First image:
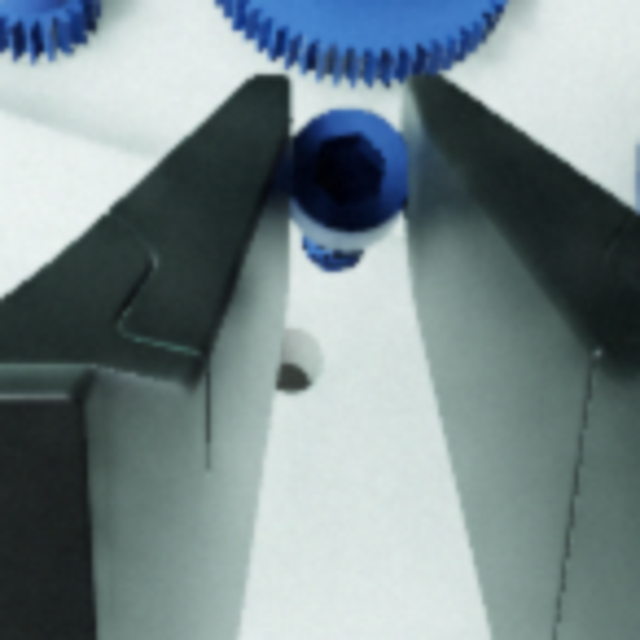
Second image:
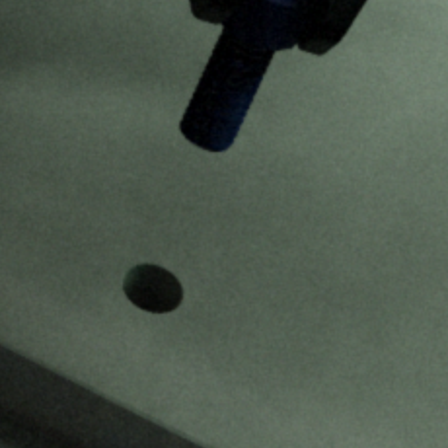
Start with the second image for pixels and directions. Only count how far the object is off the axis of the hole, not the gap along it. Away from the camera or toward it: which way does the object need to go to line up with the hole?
away
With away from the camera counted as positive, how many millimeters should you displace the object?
2.0 mm
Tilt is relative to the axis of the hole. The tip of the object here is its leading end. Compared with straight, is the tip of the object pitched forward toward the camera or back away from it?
The tip is pitched forward toward the camera.
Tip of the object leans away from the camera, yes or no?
No
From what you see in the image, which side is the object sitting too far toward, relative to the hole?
The left
